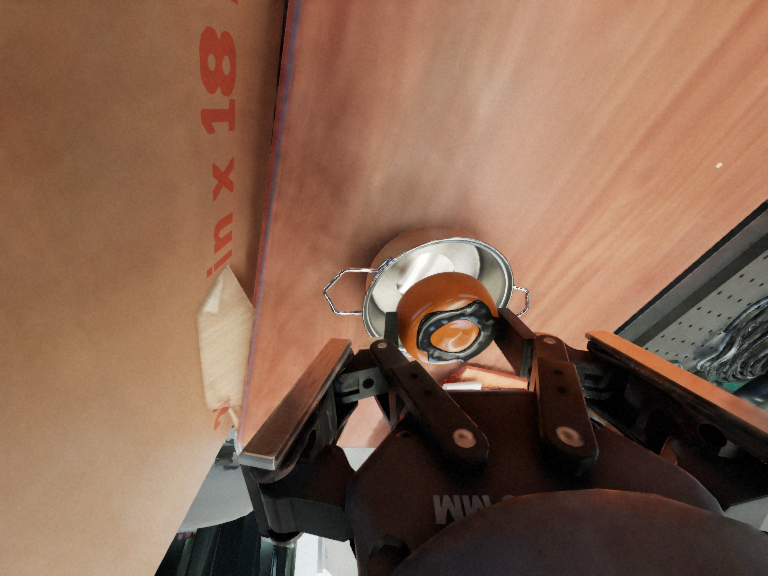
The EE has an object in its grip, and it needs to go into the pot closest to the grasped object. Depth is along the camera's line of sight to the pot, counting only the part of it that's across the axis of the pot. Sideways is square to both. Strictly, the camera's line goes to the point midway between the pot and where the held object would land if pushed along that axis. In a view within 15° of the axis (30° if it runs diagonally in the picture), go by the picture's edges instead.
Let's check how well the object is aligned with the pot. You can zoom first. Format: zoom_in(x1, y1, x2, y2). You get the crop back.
zoom_in(310, 190, 550, 430)
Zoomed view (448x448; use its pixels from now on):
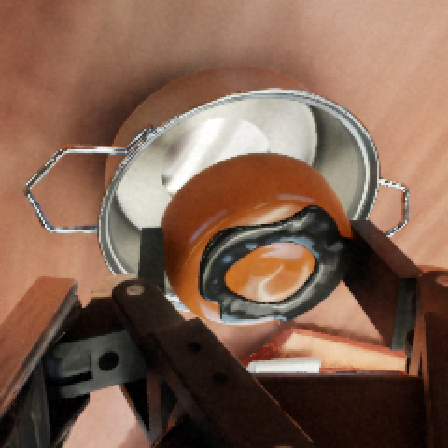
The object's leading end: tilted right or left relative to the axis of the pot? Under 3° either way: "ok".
ok
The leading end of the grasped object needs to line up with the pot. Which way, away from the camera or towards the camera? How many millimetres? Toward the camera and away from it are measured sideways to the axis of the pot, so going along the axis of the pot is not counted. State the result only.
Away, 0.2 mm
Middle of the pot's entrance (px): (240, 219)
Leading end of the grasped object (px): (241, 219)
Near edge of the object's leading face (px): (213, 160)
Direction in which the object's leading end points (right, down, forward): [-0.15, -0.60, 0.79]
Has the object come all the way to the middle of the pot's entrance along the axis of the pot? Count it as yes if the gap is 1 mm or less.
Yes
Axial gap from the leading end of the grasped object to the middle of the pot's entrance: 0.3 mm
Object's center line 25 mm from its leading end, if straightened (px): (266, 273)
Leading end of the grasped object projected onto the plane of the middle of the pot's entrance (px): (241, 218)
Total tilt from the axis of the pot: 1°
